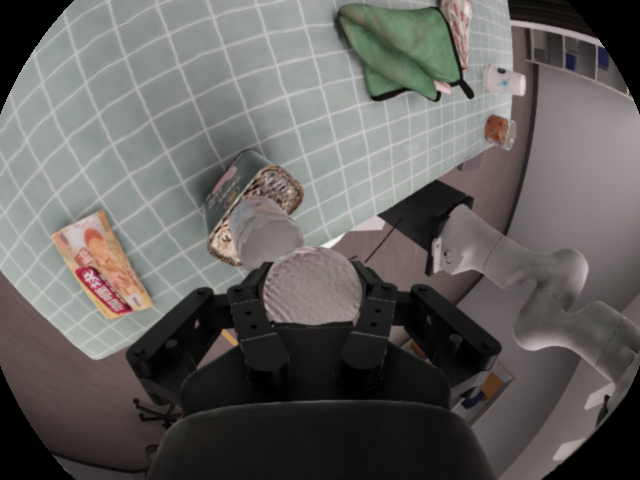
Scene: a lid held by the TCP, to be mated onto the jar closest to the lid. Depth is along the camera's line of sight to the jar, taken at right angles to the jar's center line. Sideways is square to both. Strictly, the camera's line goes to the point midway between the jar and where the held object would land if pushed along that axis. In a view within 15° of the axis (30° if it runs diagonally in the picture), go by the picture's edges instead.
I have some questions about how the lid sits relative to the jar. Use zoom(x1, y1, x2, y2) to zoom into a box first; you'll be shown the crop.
zoom(190, 140, 400, 350)
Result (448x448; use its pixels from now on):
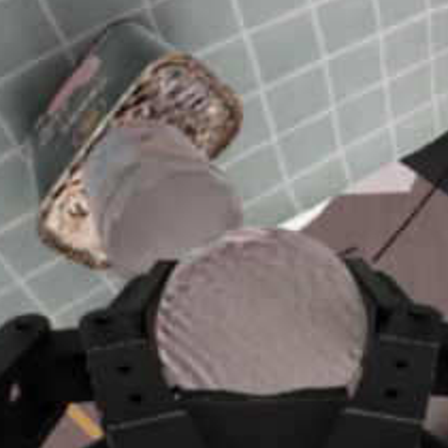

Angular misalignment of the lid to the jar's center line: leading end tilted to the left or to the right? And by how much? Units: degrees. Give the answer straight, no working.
right, 18°

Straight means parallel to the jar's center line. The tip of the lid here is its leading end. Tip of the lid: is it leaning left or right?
Right.

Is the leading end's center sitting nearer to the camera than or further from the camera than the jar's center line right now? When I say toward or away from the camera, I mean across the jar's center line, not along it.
further

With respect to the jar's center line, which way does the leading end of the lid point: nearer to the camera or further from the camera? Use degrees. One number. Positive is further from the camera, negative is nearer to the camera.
+26

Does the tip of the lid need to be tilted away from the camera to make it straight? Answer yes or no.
no
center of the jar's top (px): (177, 235)
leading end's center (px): (261, 319)
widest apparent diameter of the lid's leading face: 199 px
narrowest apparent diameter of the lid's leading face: 170 px
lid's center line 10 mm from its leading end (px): (261, 339)
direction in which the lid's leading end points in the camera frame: [-0.04, -0.33, 0.94]
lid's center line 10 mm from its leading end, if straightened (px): (278, 343)
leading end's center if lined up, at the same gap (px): (236, 328)
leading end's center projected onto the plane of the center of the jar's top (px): (198, 230)
